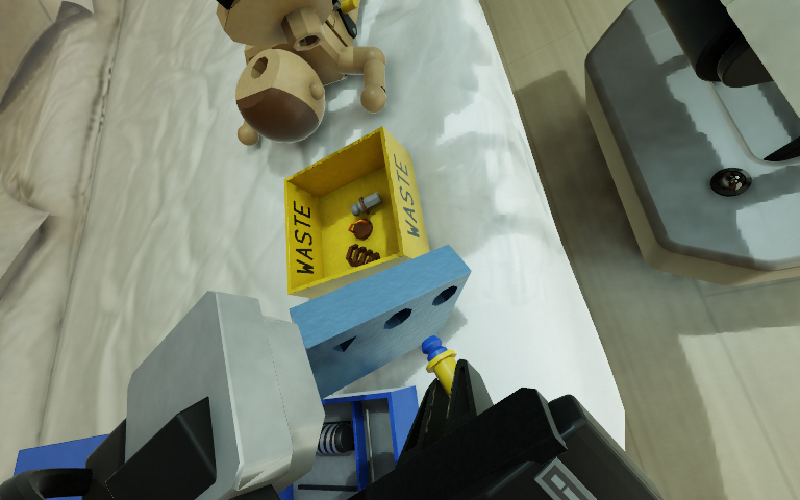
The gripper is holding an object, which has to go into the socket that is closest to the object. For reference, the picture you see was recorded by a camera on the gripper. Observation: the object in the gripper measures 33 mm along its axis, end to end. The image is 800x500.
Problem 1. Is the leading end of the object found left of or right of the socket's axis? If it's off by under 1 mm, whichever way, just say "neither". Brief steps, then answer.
Leading end at (428, 340), socket at (398, 319)
Gap along the axis ≈ 20.8 mm
Pushed straight in, it lands at (410, 313)
Its miss has a component of 13.2 px right
Scale that way ≈ 1.58 px/mm
Offset = 13.2 / 1.58 = 8.4 mm
Answer: Right
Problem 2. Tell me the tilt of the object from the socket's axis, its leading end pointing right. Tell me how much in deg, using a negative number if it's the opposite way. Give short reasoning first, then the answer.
Leading end at (428, 340)
20 mm back along its center line: (446, 369)
If it were straight, that would be at (447, 369)
The difference has a component of 1.1 px left
At about 1.73 px/mm, that's 1.1 / 1.73 = 0.6 mm
Its tail end leans asin(0.6 / 20) = 2° that way, so its leading end points right
Answer: 2
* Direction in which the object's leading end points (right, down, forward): [-0.48, -0.68, 0.55]
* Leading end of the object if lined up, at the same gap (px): (416, 346)
